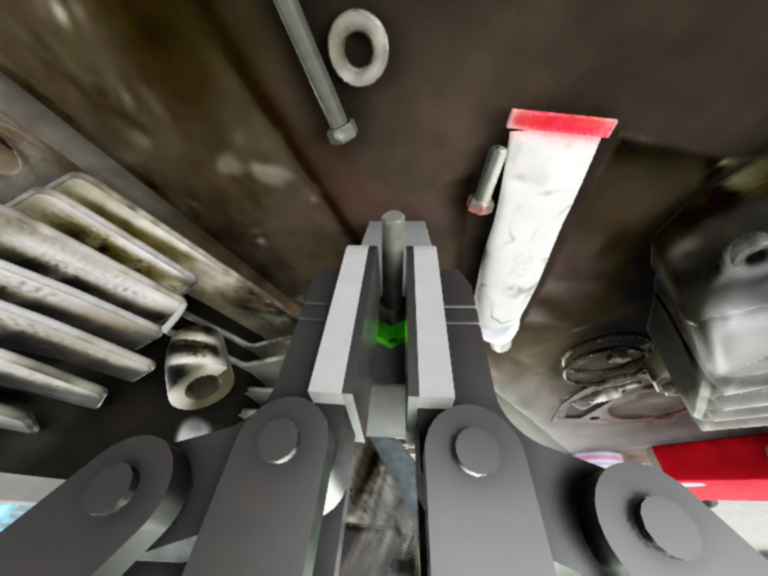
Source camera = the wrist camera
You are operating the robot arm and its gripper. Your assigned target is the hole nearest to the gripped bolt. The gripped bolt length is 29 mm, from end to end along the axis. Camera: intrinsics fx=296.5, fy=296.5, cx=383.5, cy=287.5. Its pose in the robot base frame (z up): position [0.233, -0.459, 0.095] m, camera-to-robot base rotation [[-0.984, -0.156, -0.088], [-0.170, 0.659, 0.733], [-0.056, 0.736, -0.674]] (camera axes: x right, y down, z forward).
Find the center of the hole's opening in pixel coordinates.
[392, 322]

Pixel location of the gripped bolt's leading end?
[392, 314]

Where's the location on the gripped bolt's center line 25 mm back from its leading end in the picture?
[391, 236]

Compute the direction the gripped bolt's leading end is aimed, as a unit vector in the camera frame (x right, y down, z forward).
[0.03, 0.74, 0.67]

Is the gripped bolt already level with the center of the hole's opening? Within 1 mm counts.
yes

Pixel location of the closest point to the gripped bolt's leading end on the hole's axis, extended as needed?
[392, 320]

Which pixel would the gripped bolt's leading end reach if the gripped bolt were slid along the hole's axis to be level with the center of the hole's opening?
[392, 316]

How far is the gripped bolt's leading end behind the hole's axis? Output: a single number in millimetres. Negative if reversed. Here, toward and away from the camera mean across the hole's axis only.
+2.0

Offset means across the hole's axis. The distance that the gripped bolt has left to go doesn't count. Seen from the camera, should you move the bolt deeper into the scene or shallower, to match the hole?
Shallower

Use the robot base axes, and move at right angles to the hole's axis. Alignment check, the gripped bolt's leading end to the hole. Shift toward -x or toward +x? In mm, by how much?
0.0 mm

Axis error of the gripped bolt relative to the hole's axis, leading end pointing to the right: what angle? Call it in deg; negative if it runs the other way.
-1

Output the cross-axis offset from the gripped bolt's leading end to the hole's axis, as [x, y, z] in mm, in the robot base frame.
[0.0, 0.0, 2.0]

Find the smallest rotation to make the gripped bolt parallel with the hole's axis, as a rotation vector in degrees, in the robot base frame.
[-5, -1, 1]

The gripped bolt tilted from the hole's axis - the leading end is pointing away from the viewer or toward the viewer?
toward

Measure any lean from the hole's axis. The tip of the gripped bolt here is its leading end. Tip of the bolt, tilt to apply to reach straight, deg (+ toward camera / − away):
-5°
